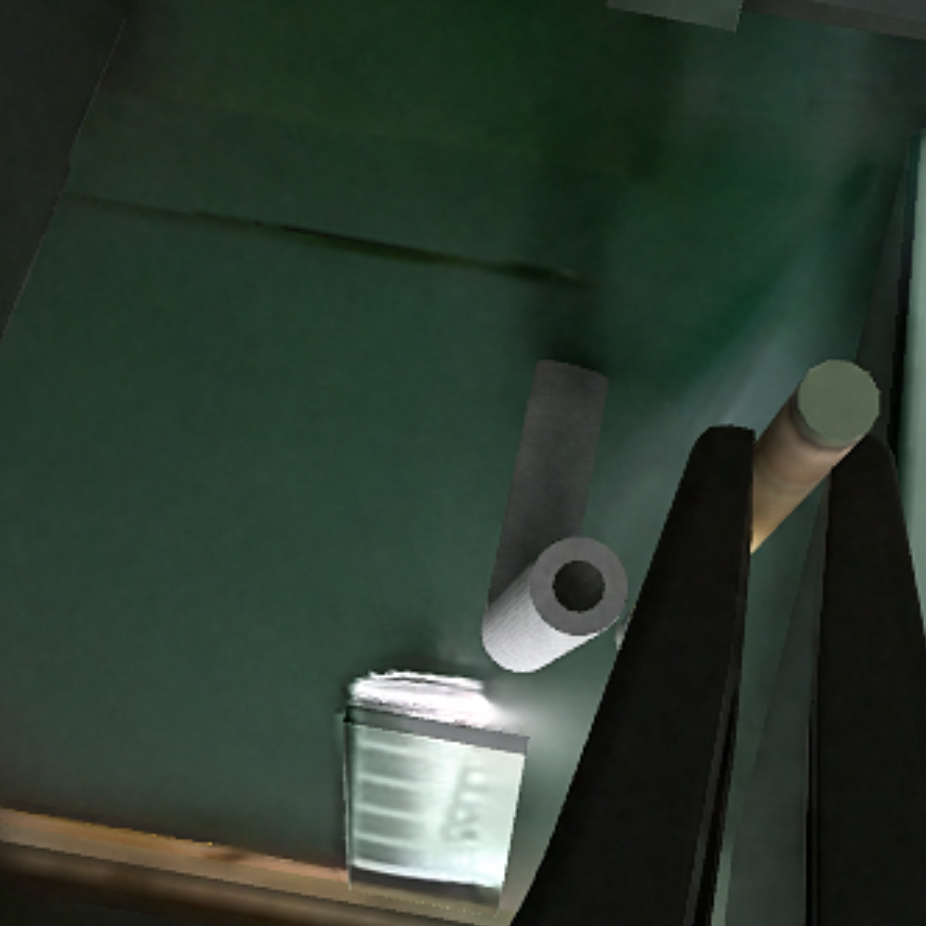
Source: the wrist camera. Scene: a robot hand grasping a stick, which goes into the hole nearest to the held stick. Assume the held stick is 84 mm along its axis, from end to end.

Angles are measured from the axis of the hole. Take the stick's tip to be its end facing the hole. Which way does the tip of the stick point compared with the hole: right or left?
Right
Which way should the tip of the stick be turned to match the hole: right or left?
Left
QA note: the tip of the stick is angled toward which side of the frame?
Right
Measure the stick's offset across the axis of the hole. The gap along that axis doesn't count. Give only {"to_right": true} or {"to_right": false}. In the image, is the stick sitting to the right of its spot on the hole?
{"to_right": true}
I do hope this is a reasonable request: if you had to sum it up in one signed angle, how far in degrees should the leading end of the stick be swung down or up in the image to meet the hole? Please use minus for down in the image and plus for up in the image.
+4°
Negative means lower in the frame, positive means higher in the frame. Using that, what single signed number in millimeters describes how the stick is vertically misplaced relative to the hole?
-7 mm
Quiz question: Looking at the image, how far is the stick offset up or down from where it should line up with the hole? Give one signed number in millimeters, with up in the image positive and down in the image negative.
-7 mm
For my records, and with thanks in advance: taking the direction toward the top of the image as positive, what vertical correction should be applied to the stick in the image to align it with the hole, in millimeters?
+7 mm
